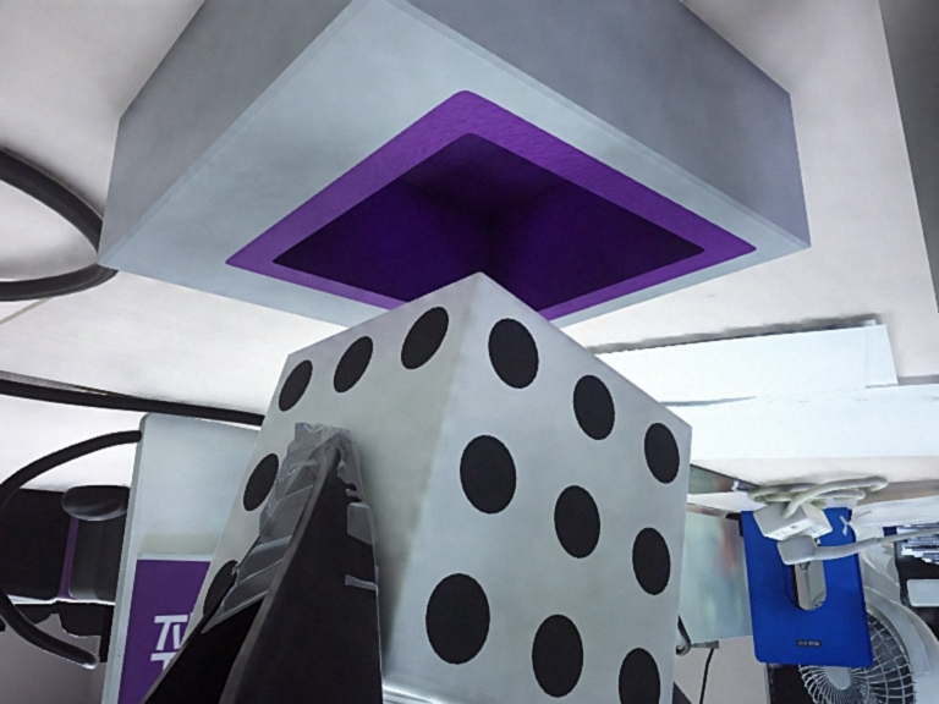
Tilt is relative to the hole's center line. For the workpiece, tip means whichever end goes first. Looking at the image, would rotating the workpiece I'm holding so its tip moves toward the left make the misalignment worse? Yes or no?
No

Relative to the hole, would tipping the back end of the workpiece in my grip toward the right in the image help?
Yes

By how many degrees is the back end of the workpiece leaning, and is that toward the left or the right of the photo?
12°, toward the left.

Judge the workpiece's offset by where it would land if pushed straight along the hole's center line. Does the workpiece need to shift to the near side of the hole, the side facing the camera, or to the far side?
near

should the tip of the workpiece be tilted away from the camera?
no

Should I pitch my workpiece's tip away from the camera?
No.

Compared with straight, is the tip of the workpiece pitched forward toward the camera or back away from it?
The tip is pitched back away from the camera.
